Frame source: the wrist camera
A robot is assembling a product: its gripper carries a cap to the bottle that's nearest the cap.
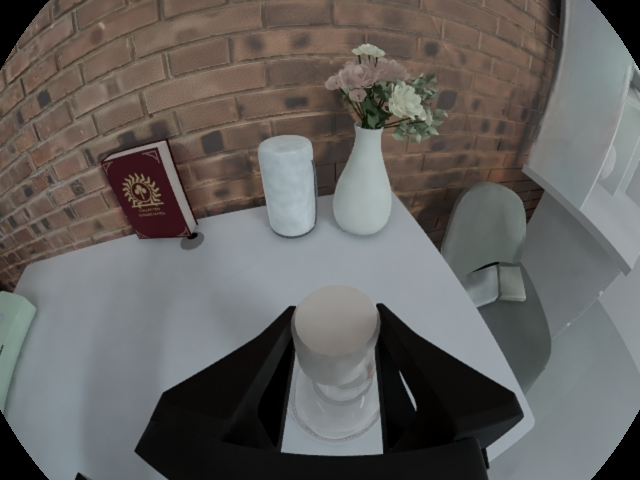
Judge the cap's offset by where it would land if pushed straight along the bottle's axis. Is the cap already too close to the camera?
No
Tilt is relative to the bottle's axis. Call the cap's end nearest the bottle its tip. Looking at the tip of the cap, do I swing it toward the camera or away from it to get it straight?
Away
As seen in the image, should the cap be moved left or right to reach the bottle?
Right
